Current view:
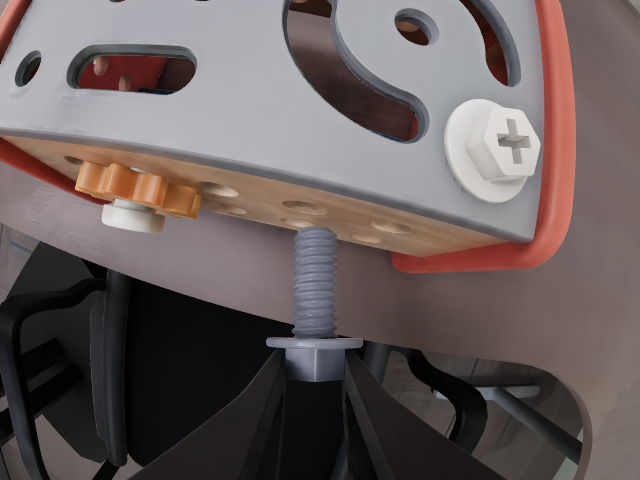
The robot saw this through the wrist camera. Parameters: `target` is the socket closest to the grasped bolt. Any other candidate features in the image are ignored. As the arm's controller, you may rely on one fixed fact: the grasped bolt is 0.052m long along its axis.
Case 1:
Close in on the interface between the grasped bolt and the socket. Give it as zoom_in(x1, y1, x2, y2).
zoom_in(160, 180, 430, 450)
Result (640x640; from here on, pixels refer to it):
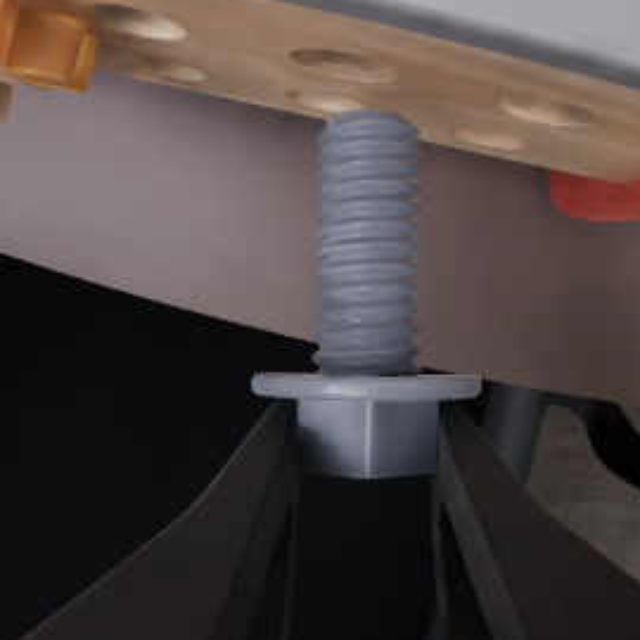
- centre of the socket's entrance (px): (343, 66)
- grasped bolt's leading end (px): (371, 123)
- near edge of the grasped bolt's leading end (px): (375, 107)
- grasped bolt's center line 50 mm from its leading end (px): (369, 453)
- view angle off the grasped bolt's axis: 71 degrees
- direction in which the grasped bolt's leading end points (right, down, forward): [0.01, -0.95, 0.30]
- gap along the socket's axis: 8.5 mm
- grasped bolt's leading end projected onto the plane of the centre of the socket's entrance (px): (382, 70)
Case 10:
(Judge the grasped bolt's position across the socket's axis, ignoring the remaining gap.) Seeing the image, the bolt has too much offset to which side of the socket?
The right
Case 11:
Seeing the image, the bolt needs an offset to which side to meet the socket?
The left
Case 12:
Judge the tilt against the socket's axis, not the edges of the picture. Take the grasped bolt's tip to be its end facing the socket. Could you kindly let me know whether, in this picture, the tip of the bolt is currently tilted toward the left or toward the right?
The tip is tilted toward the left.
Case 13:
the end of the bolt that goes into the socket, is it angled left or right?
left
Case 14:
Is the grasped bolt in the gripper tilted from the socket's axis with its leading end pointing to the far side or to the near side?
far side
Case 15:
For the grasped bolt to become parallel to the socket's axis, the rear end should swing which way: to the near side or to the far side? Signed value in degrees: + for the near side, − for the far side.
-10
